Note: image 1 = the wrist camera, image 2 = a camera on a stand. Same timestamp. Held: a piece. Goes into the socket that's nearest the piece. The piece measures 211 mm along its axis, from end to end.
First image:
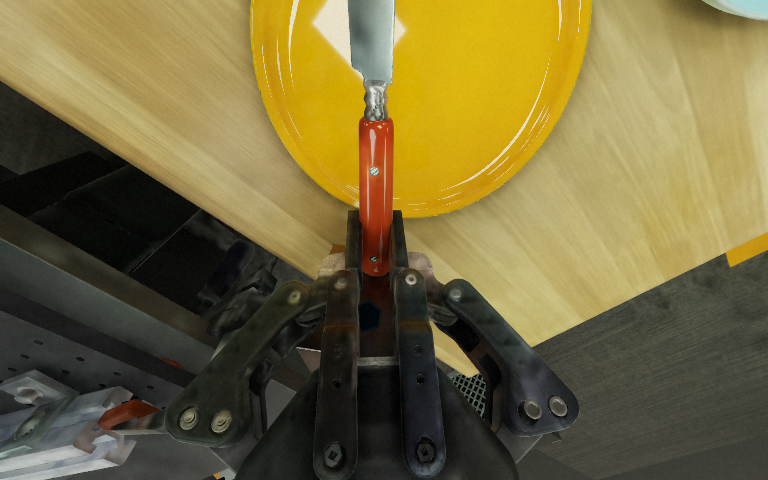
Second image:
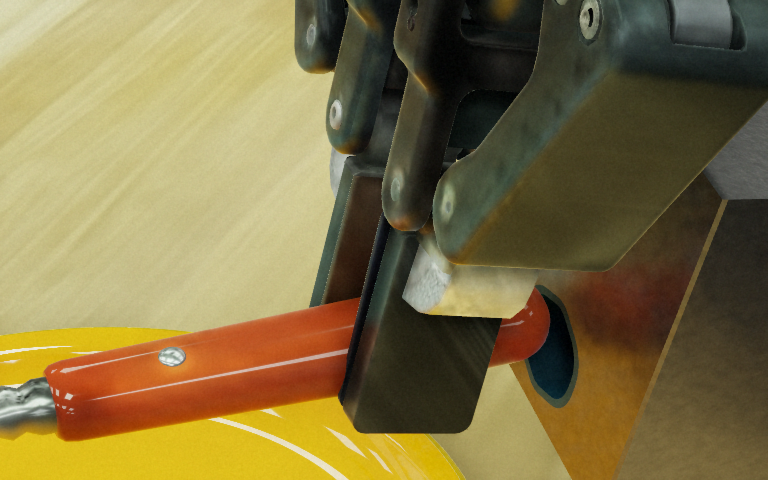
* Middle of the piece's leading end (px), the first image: [375, 273]
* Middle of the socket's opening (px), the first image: [375, 265]
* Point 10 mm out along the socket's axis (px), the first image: [375, 255]
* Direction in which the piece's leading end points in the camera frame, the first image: [-0.02, 0.78, 0.62]
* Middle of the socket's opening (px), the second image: [548, 345]
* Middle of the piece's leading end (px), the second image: [544, 308]
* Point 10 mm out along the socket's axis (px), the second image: [496, 348]
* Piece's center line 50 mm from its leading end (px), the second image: [269, 362]
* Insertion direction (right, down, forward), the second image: [0.92, -0.02, 0.39]
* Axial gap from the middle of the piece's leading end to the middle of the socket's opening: 2.6 mm
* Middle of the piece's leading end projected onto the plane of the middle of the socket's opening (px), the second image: [557, 308]
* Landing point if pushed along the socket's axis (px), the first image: [375, 275]

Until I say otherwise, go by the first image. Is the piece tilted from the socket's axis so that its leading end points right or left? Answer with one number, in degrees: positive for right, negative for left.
-1

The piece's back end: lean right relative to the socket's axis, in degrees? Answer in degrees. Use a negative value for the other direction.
1

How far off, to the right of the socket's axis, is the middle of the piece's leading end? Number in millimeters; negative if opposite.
-0.2

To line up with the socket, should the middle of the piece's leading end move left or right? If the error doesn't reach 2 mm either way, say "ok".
ok

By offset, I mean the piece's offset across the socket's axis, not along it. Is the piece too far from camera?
No

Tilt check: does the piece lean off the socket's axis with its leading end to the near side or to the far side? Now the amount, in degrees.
Near side, 10 degrees

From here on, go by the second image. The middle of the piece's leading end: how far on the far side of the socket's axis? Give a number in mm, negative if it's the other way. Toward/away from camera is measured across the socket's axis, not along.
-4.2

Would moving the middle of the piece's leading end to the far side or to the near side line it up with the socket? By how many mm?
Far side, 4.2 mm
